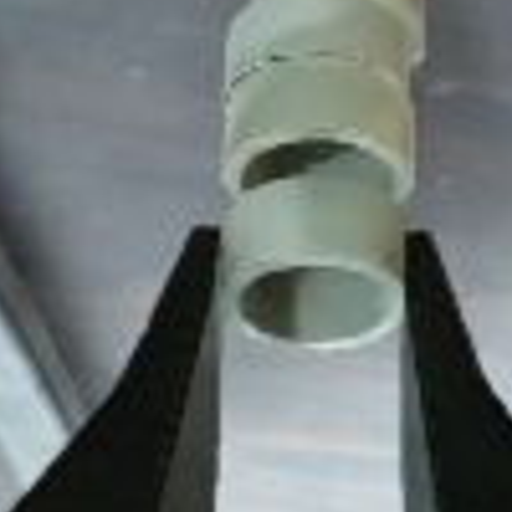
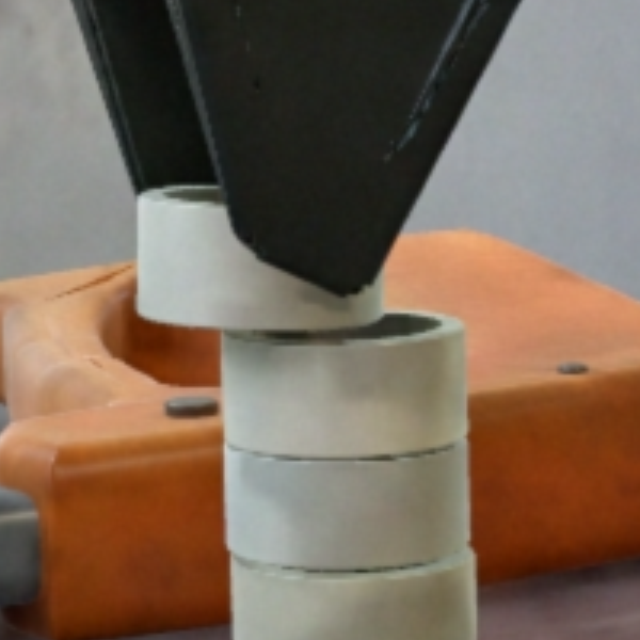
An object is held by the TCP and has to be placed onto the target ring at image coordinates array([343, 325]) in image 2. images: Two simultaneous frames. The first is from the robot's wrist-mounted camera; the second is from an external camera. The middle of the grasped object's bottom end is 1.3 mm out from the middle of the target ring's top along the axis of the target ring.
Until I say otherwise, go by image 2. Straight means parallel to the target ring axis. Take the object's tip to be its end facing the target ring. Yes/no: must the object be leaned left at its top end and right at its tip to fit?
yes

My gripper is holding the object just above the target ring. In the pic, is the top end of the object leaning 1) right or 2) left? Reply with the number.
1

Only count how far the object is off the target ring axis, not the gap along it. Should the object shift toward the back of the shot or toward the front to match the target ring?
Toward the back

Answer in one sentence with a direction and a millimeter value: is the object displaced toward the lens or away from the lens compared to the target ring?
It is displaced 2.4 mm toward the lens.

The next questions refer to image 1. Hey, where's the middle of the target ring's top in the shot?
(318, 182)

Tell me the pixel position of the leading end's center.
(316, 227)

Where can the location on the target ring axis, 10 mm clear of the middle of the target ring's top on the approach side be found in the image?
(317, 261)

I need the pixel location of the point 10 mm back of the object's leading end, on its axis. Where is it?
(315, 302)

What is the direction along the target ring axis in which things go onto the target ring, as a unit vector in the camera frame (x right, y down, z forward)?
[-0.03, -0.84, 0.54]

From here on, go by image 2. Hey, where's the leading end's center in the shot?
(259, 315)

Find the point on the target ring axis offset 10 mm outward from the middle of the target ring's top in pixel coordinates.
(340, 210)

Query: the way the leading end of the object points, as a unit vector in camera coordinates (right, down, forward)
[-0.02, 0.99, 0.13]

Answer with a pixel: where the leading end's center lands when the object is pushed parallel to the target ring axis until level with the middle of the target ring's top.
(259, 331)

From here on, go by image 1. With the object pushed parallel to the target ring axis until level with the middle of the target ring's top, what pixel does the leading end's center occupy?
(317, 217)

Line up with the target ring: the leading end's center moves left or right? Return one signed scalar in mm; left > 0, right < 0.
-0.1
